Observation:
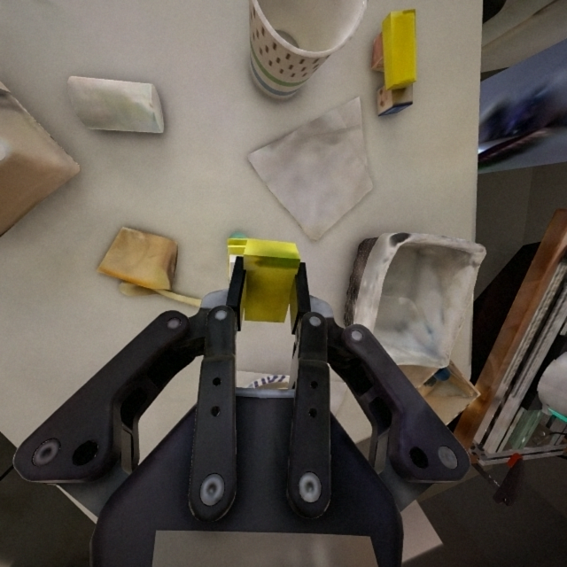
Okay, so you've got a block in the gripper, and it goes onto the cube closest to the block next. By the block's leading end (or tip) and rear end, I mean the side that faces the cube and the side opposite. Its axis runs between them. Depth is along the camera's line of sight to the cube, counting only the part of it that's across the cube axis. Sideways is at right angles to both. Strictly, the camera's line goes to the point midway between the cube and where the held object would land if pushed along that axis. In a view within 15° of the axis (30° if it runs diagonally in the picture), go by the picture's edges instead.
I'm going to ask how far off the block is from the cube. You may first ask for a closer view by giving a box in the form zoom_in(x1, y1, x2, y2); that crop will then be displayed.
zoom_in(190, 210, 350, 370)
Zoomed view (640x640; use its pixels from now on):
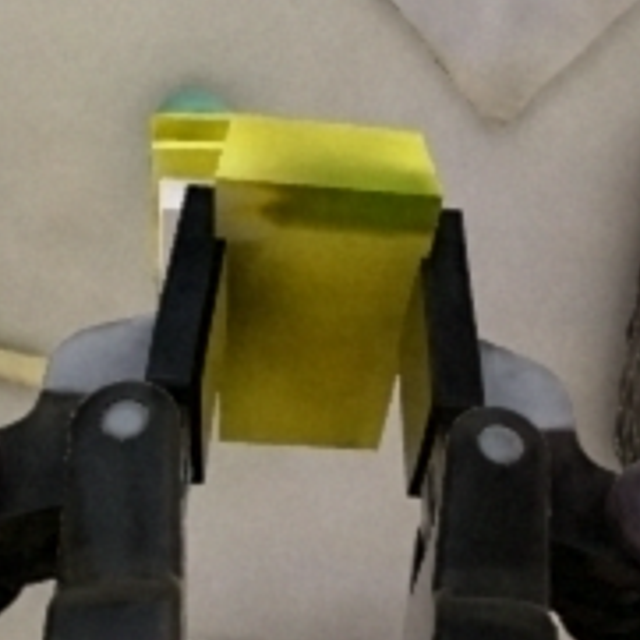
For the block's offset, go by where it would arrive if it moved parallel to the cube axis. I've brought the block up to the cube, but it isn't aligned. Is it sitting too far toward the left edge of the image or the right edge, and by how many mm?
The right edge, 11 mm
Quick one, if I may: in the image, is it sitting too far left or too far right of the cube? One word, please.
right
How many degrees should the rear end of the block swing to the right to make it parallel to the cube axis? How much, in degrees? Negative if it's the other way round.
12
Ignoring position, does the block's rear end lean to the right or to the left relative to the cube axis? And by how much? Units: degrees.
left, 12°
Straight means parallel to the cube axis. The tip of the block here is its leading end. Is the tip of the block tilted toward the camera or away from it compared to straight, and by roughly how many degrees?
Toward the camera, 5°
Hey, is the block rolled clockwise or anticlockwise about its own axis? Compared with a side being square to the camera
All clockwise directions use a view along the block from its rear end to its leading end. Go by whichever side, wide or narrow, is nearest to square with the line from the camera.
clockwise
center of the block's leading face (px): (312, 297)
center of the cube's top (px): (239, 286)
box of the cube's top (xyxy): [156, 206, 322, 359]
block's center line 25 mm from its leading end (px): (311, 373)
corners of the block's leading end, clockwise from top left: (232, 114), (421, 131), (378, 448), (218, 439)
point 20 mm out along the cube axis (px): (250, 322)
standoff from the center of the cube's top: 17 mm
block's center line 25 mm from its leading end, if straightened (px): (341, 349)
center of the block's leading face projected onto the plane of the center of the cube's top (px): (297, 269)
